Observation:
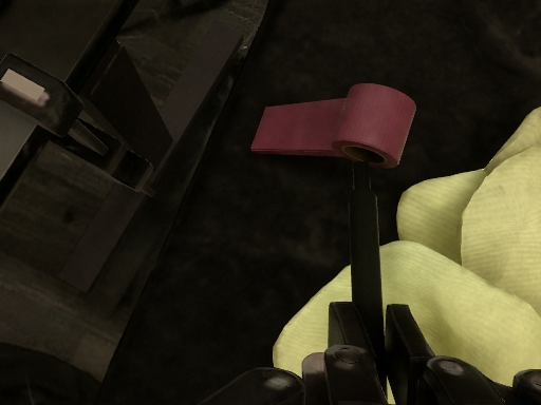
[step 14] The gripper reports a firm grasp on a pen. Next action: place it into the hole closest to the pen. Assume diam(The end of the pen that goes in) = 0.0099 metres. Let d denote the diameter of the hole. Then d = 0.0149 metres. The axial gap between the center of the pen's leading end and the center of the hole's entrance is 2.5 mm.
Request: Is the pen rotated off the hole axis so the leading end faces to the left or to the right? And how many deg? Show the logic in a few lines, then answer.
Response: Leading end at (360, 164)
50 mm back along its center line: (367, 302)
If it were straight, that would be at (317, 295)
The difference has a component of 48.0 px to the right
At about 2.98 px/mm, that's 48.0 / 2.98 = 16.1 mm
Its rear end leans asin(16.1 / 50) = 19° that way, so its leading end points to the left
=> Left, 19 degrees
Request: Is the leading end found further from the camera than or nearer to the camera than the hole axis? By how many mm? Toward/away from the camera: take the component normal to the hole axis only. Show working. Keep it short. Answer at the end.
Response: Leading end at (360, 164), hole at (364, 154)
Gap along the axis ≈ 2.5 mm
Pushed straight in, it lands at (363, 157)
Its miss has a component of 3.2 px further from the camera
Scale that way ≈ 0.79 px/mm
Offset = 3.2 / 0.79 = 4.1 mm
=> Further, 4.1 mm
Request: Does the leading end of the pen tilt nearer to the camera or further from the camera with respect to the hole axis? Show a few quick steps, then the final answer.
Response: If it were straight, the pen would be seen about 75° from end-on
It's seen about 66° from end-on
Its rear end leans 75 - 66 = 9° nearer to the camera, so its leading end points further from the camera
=> Further
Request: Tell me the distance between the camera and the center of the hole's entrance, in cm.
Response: 19.0 cm
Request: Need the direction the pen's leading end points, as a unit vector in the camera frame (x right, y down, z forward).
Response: [0.02, -0.94, 0.34]
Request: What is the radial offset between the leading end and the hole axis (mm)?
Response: 4.0 mm
